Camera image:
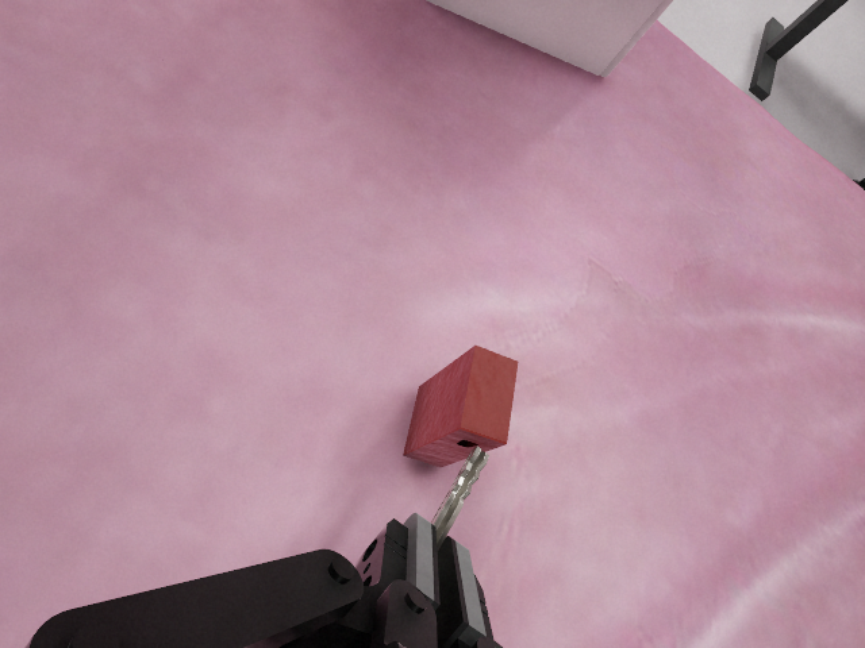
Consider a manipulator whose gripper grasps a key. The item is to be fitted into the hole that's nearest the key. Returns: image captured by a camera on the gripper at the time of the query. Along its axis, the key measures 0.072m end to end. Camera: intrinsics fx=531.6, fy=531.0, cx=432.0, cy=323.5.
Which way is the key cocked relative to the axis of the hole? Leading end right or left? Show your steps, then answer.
Leading end at (481, 449)
20 mm back along its center line: (449, 506)
If it were straight, that would be at (470, 515)
The difference has a component of 22.4 px left
At about 3.39 px/mm, that's 22.4 / 3.39 = 6.6 mm
Its rear end leans asin(6.6 / 20) = 19° that way, so its leading end points right
So: right
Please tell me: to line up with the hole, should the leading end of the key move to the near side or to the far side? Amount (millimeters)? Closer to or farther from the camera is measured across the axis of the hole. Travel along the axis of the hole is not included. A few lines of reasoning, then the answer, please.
Leading end at (481, 449), hole at (466, 444)
Gap along the axis ≈ 2.8 mm
Pushed straight in, it lands at (482, 441)
Its miss has a component of 5.9 px to the near side
Scale that way ≈ 0.91 px/mm
Offset = 5.9 / 0.91 = 6.5 mm
So: far side, 6.5 mm
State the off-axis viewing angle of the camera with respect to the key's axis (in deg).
75 degrees
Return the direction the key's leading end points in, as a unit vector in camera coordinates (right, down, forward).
[0.51, -0.76, 0.41]
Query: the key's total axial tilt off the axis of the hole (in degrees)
19 degrees
